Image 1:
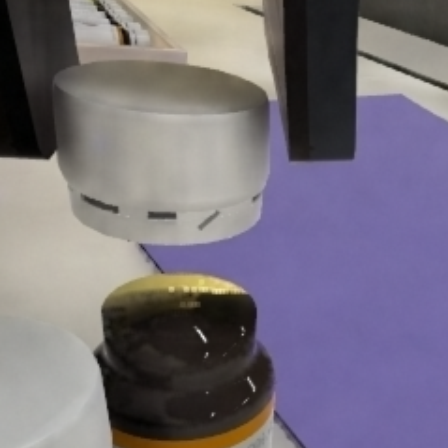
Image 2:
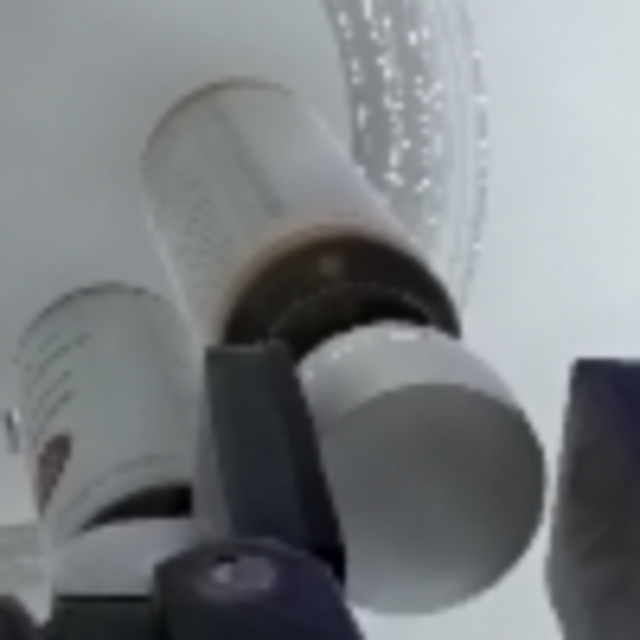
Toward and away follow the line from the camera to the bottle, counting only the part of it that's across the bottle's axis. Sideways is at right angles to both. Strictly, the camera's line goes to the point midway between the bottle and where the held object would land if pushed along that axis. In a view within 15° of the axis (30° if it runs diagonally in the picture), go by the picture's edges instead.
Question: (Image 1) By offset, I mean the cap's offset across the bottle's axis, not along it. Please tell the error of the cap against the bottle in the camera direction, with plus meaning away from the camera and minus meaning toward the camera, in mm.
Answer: +2 mm
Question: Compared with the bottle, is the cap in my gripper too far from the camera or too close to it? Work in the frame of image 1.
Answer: It's too far from the camera.
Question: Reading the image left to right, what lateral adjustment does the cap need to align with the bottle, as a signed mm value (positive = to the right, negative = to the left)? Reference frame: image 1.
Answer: +1 mm
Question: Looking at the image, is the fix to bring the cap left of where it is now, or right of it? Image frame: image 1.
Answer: The fix is to bring it right.
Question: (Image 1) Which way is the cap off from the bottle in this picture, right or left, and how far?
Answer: Left, 1 mm
